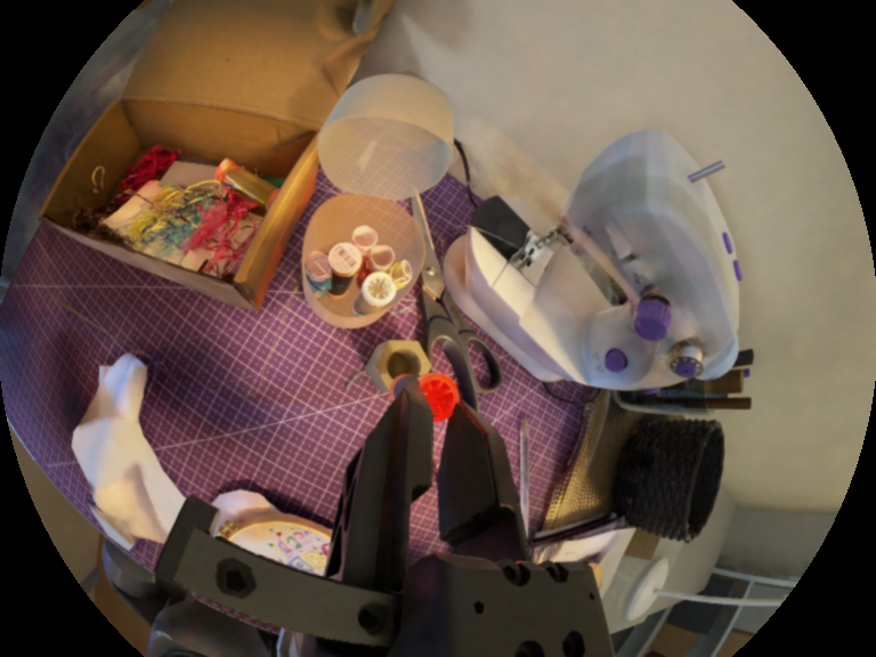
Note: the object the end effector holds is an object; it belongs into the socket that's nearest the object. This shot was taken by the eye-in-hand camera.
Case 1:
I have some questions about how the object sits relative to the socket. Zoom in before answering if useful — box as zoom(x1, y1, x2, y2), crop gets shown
zoom(330, 310, 480, 460)
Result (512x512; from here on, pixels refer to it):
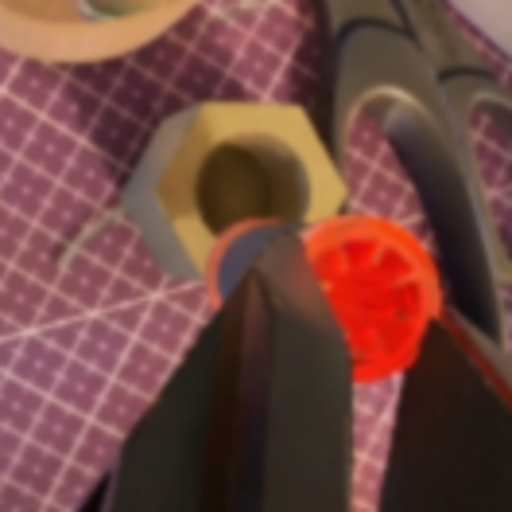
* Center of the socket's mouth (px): (253, 191)
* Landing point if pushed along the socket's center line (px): (224, 271)
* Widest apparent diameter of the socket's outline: 122 px
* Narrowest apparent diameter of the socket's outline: 115 px
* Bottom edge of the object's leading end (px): (261, 335)
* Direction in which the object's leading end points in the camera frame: [-0.30, 0.15, 0.94]
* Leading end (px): (260, 277)
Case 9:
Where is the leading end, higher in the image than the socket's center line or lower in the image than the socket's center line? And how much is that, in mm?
Lower, 14.6 mm
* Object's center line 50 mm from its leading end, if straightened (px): (390, 293)
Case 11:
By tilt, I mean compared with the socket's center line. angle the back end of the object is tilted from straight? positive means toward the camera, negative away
+6°
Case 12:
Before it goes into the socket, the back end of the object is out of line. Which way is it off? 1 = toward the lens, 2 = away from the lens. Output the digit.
1
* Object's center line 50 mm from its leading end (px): (349, 296)
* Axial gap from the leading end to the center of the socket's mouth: 21.8 mm
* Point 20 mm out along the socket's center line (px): (289, 187)
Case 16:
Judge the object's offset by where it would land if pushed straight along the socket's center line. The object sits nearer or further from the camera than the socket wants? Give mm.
Nearer, 5.6 mm.
